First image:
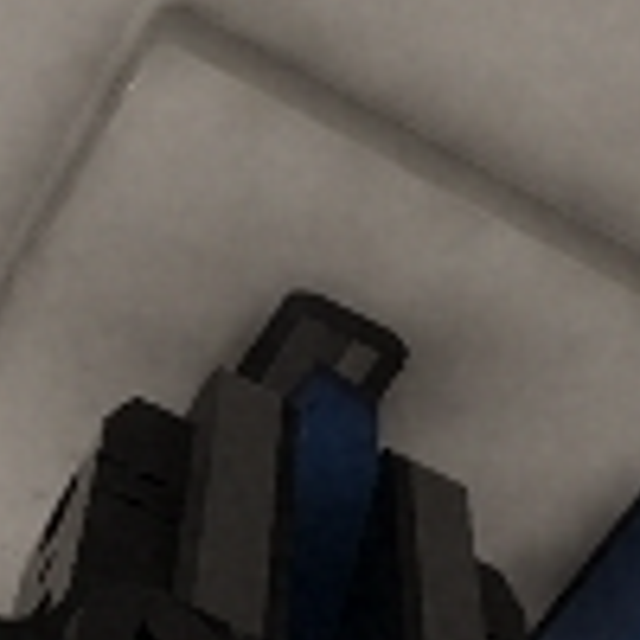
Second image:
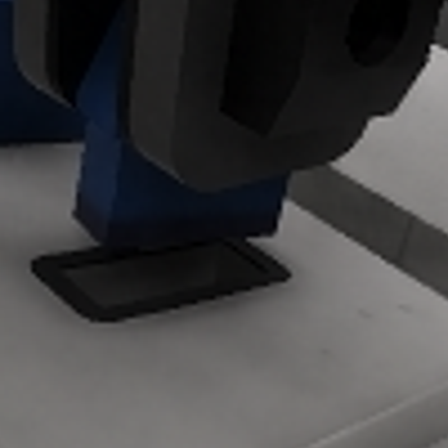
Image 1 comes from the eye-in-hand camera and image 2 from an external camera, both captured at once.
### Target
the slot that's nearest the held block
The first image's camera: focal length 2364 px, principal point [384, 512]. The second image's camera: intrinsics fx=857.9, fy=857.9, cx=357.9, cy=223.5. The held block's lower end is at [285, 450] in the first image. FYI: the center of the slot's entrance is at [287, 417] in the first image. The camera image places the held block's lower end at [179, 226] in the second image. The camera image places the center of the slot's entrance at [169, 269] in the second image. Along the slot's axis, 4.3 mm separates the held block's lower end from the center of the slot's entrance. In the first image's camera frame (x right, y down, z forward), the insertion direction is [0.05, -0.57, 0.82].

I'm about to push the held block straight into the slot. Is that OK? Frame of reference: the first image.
No. Turn the held block 8 degrees counterclockwise, as seen from its rear end. Then guide it straight in.
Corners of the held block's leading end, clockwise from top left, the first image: [319, 358], [381, 401], [253, 536], [192, 497]
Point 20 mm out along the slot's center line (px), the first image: [267, 556]
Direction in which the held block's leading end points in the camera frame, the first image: [0.03, -0.58, 0.81]
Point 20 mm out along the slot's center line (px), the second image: [214, 64]
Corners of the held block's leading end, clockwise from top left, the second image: [72, 215], [240, 207], [276, 235], [103, 249]
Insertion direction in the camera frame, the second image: [-0.27, 0.89, 0.37]
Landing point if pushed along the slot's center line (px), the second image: [170, 266]
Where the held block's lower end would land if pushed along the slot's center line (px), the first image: [289, 422]
